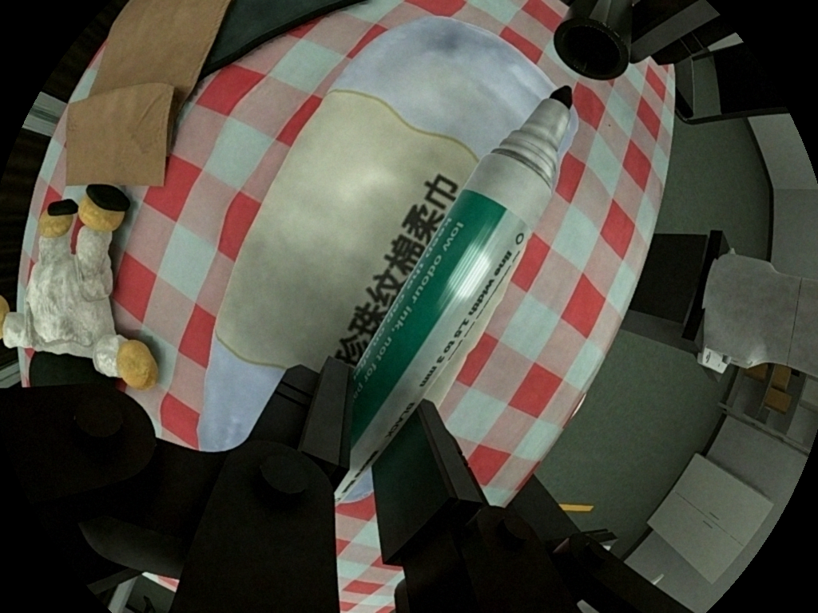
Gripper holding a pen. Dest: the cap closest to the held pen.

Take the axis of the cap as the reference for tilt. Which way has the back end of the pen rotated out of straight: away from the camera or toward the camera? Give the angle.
Away from the camera, 8°
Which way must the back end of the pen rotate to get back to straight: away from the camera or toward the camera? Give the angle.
Toward the camera, 8°
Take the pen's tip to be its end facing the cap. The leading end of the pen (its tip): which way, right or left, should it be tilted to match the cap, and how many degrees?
Left, 5°
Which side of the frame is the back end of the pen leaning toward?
Left
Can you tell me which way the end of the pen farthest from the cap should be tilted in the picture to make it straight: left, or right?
Right
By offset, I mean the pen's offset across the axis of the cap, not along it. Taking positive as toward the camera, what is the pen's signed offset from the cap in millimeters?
-9.7 mm
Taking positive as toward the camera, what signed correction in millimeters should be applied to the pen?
+9.7 mm
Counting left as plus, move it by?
-1.7 mm
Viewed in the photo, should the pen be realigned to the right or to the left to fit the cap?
Right
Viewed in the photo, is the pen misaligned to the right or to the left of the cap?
Left
